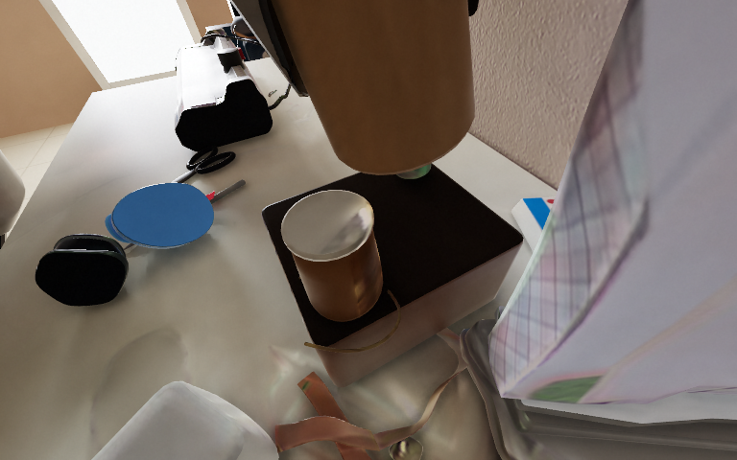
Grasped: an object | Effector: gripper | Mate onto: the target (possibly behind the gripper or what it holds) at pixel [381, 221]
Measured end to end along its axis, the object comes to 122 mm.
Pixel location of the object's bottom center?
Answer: (400, 129)
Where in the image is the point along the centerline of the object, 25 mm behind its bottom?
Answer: (388, 80)
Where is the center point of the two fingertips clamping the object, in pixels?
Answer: (388, 59)
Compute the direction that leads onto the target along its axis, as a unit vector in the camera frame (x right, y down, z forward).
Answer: [0.06, 0.68, 0.73]
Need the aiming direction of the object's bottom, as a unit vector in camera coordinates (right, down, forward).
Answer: [0.30, 0.59, 0.75]
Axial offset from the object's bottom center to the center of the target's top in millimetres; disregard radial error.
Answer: 79 mm
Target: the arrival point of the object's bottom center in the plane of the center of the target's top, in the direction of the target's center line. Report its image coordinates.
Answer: (398, 234)
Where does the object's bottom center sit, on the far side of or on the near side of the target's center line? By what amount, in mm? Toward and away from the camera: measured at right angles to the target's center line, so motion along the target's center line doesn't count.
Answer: 13 mm to the near side
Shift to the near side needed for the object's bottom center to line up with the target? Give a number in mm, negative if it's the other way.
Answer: -13
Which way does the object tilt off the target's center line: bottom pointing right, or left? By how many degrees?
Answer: 13° right
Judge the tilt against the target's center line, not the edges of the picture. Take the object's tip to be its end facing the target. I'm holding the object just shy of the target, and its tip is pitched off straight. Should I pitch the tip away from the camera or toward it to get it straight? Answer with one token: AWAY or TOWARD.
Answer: TOWARD
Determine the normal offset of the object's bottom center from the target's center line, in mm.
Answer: 18
